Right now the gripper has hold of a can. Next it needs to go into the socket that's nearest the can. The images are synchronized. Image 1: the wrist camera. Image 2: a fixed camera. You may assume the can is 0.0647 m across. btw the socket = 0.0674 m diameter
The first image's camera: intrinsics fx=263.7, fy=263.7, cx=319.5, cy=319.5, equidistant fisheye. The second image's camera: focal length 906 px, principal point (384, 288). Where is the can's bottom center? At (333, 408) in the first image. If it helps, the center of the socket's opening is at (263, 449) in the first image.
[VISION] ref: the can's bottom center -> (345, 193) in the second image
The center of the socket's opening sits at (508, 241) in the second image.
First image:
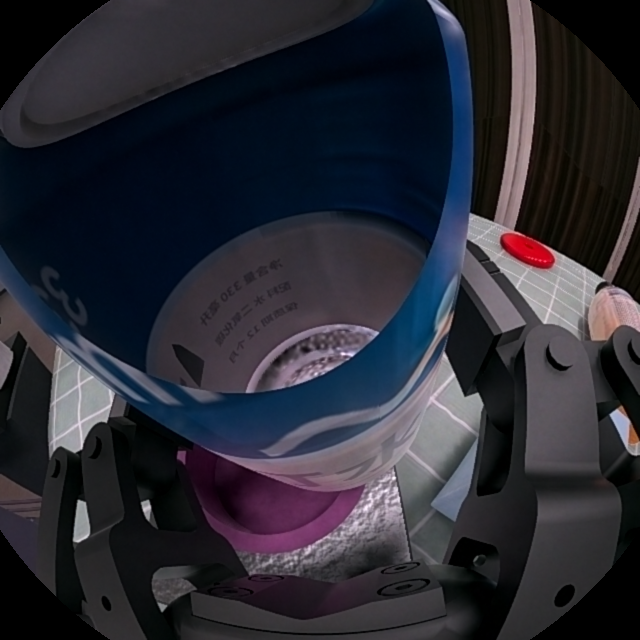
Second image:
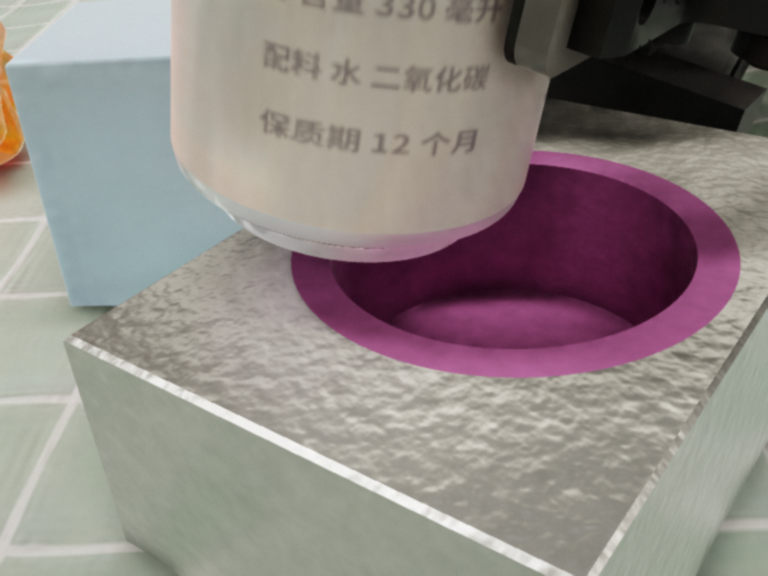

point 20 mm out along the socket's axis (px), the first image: (248, 428)
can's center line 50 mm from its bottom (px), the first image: (294, 323)
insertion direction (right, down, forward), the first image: [0.05, 0.75, 0.66]
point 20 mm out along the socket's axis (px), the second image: (509, 142)
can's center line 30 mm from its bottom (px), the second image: (364, 39)
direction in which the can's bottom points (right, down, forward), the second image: [-0.13, 0.82, 0.55]
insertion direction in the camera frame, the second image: [0.07, 0.84, 0.54]
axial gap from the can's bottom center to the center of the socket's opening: 0.84 cm
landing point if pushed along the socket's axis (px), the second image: (349, 232)
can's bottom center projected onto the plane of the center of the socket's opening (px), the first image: (333, 418)
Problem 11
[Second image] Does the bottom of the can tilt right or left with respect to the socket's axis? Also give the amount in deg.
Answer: left, 11 degrees
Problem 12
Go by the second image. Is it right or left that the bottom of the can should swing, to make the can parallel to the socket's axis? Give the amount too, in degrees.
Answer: right, 11 degrees
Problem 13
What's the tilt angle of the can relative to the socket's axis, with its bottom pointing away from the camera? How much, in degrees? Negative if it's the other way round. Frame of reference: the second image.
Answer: 1
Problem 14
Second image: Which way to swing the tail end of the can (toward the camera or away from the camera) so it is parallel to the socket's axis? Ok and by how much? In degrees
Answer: away, 1 degree
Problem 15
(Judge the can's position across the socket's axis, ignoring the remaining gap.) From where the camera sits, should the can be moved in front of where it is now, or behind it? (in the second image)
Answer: in front
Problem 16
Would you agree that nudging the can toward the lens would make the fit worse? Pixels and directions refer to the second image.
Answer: No
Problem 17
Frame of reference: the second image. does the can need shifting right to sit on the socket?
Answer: yes
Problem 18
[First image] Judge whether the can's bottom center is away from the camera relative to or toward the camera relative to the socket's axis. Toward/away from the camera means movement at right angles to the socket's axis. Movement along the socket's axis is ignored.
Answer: away
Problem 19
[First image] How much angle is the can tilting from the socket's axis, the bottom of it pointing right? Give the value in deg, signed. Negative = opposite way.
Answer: 11
